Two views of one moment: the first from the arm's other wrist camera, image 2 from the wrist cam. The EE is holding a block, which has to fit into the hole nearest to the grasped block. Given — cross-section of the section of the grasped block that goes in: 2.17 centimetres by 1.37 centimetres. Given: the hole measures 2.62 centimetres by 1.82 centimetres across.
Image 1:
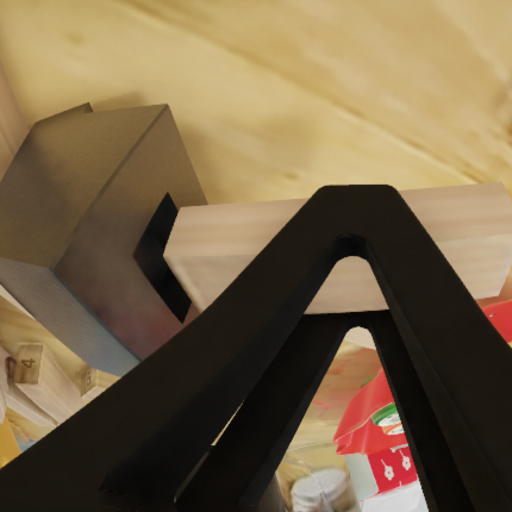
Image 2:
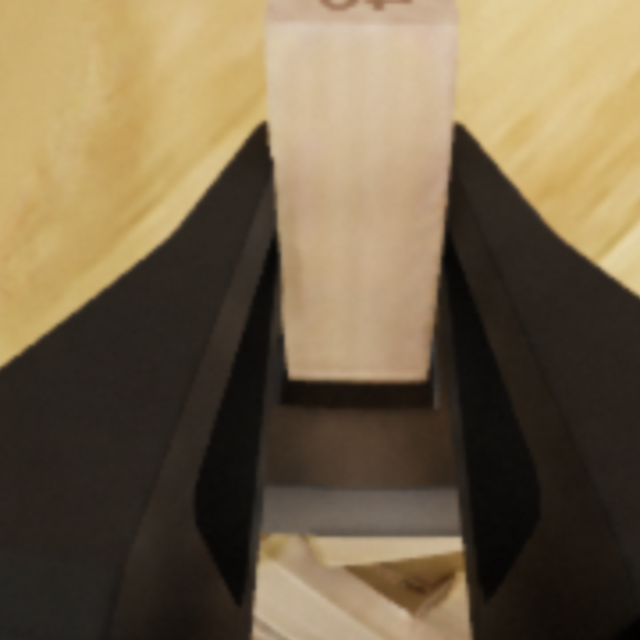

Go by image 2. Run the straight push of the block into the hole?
Not yet. Tilt the block's back end 7 degrees toward the camera, pivoting on its leading end. Then slide it straight in.
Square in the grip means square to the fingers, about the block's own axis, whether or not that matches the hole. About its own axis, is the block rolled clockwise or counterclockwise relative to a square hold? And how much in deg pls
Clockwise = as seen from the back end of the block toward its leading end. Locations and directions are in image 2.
clockwise, 1 degree
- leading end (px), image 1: (189, 262)
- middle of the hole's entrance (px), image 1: (174, 261)
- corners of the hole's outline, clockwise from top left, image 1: (167, 189), (206, 264), (182, 325), (130, 255)
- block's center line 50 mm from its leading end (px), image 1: (427, 249)
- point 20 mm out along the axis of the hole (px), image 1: (259, 268)
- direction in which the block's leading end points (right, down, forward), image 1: [-0.99, 0.09, 0.13]
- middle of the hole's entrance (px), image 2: (357, 362)
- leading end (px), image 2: (358, 350)
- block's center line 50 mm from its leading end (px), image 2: (361, 108)
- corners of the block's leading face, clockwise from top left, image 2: (294, 318), (423, 319), (427, 383), (288, 381)
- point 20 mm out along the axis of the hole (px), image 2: (357, 297)
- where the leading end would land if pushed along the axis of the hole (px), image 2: (358, 361)
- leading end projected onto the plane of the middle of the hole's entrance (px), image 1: (174, 261)
